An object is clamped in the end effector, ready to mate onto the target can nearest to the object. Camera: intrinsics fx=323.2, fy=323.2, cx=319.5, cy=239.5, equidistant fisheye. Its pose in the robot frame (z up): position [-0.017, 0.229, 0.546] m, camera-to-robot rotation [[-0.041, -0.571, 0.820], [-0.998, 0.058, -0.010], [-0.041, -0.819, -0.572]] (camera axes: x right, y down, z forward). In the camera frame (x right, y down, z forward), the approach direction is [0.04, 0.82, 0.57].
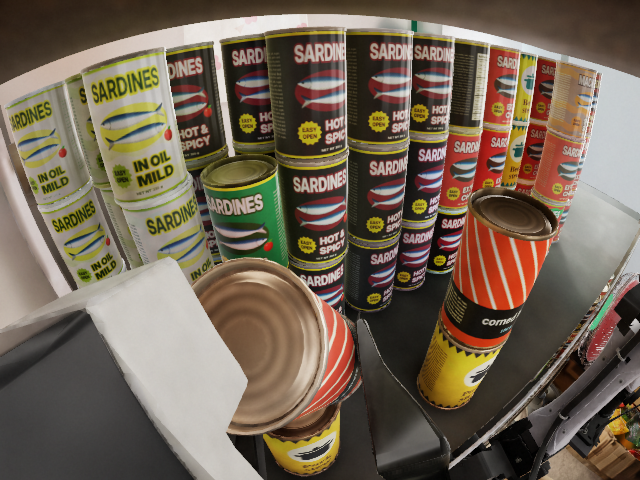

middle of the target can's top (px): (293, 395)
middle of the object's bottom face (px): (318, 358)
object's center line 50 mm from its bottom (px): (284, 352)
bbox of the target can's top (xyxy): [246, 357, 341, 439]
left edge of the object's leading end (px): (272, 365)
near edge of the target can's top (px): (298, 439)
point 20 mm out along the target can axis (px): (289, 378)
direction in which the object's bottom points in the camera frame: [0.27, 0.38, 0.89]
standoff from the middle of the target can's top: 19.1 mm
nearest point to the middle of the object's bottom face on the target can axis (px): (289, 379)
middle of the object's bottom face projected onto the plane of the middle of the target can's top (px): (320, 376)

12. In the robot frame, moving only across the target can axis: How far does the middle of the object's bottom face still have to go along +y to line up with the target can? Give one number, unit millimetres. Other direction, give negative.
+15.5

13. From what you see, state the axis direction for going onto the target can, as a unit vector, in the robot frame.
[0.00, 0.00, -1.00]

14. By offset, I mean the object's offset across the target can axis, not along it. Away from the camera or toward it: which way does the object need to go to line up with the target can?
toward

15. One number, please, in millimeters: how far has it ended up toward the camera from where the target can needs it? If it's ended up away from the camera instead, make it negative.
-10.7 mm

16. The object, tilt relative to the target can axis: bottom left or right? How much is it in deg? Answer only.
right, 18°

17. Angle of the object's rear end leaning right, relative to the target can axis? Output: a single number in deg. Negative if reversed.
-18

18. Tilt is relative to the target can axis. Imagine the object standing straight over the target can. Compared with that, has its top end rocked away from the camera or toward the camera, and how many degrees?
Toward the camera, 30 degrees.

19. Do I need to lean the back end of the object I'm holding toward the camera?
No.

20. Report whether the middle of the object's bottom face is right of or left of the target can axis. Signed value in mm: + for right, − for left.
+16.8

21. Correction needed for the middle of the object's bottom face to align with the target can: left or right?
left
